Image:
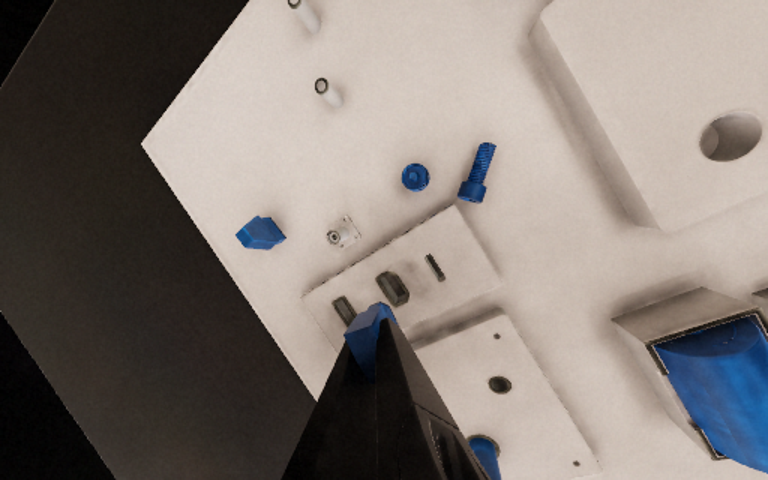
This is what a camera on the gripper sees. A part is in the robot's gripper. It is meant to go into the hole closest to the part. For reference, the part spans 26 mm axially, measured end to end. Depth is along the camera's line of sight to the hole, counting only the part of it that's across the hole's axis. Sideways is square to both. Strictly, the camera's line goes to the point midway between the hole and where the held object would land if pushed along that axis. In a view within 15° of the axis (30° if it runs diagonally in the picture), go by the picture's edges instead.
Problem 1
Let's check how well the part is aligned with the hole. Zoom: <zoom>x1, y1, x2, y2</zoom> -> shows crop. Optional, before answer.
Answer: <zoom>300, 250, 450, 400</zoom>
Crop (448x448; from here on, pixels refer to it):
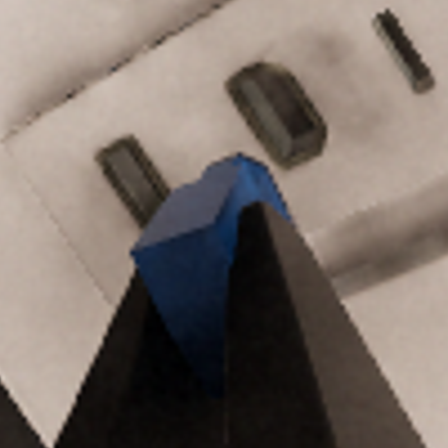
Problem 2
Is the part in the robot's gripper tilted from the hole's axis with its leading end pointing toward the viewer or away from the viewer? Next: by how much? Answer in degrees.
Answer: 1° away
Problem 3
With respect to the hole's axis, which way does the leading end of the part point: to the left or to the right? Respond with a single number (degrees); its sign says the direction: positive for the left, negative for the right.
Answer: -1
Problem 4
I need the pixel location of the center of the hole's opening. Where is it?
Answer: (280, 113)
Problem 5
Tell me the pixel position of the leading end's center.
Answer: (257, 204)
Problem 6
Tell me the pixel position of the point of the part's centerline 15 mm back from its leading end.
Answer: (231, 262)
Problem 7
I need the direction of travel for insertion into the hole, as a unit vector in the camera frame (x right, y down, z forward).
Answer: [0.23, -0.20, 0.95]
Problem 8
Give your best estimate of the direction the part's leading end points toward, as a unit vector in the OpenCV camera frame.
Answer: [0.24, -0.18, 0.95]
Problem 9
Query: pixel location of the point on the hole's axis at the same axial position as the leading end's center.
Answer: (242, 195)
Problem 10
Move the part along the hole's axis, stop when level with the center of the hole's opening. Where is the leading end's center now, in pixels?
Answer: (291, 120)
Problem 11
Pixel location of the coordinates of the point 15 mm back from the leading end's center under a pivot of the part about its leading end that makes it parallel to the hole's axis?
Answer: (232, 264)
